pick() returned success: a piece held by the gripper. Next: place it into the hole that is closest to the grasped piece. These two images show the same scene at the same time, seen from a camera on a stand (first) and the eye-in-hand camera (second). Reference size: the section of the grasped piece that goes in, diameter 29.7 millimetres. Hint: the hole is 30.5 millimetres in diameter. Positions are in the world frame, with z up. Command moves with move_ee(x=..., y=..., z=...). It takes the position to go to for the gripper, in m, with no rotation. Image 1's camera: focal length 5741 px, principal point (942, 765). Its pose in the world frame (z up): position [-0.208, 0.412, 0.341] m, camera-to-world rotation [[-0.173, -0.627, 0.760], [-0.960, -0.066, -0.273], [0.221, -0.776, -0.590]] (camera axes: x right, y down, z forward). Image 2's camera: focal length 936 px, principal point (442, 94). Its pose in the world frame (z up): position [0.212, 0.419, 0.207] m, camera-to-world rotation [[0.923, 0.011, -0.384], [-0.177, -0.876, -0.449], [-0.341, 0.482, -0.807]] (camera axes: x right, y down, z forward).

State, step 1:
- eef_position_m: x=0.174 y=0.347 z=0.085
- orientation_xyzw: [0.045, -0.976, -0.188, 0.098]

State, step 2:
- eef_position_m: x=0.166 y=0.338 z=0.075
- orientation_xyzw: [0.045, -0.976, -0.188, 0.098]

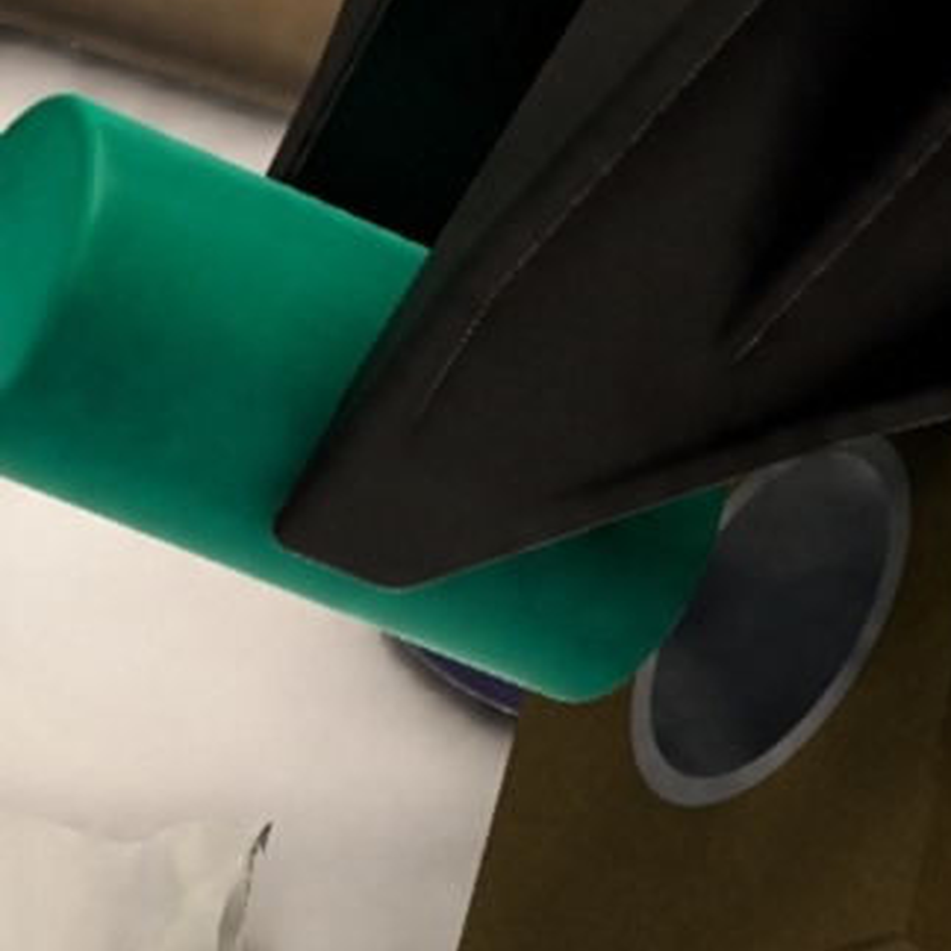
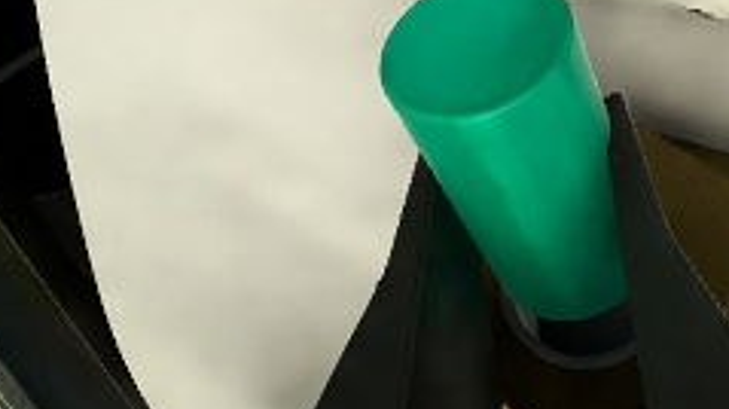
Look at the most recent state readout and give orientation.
[0.045, -0.976, -0.188, 0.098]

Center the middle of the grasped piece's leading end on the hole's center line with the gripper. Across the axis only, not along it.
move_ee(x=0.166, y=0.338, z=0.075)

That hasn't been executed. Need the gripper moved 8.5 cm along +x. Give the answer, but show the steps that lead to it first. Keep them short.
Now at x=0.166 y=0.338 z=0.075
Move by x=0.085 y=0.000 z=0.000
x: 0.166 + 0.085 = 0.251
y: 0.338 + 0.000 = 0.338
z: 0.075 + 0.000 = 0.075
Answer: move_ee(x=0.251, y=0.338, z=0.075)

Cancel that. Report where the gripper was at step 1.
x=0.174 y=0.347 z=0.085
